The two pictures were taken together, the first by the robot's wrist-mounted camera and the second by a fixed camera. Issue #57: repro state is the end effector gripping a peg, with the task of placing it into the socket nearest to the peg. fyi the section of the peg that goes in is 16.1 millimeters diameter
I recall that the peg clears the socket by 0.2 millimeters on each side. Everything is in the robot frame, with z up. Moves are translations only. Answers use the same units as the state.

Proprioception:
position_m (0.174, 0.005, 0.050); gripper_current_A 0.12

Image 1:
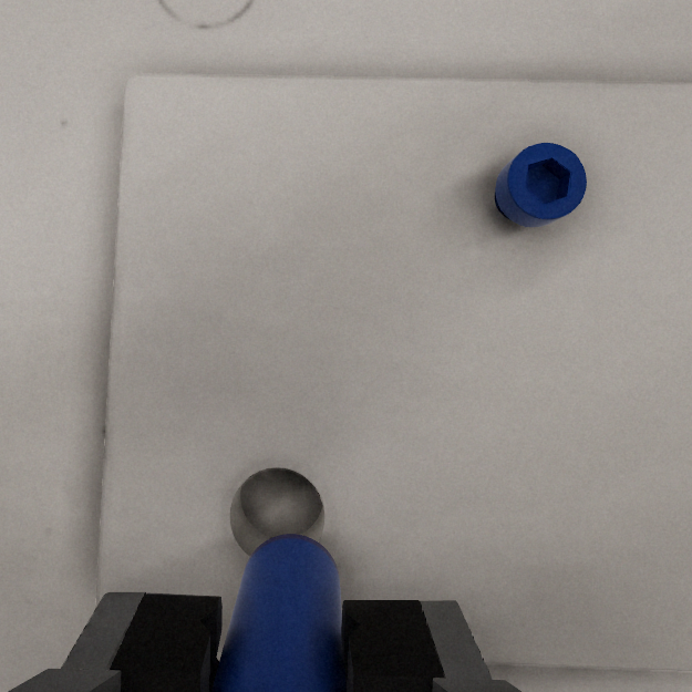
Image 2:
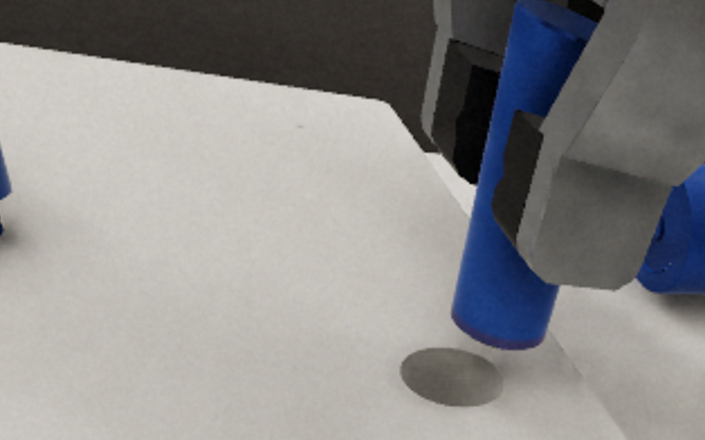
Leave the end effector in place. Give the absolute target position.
(0.174, 0.005, 0.050)
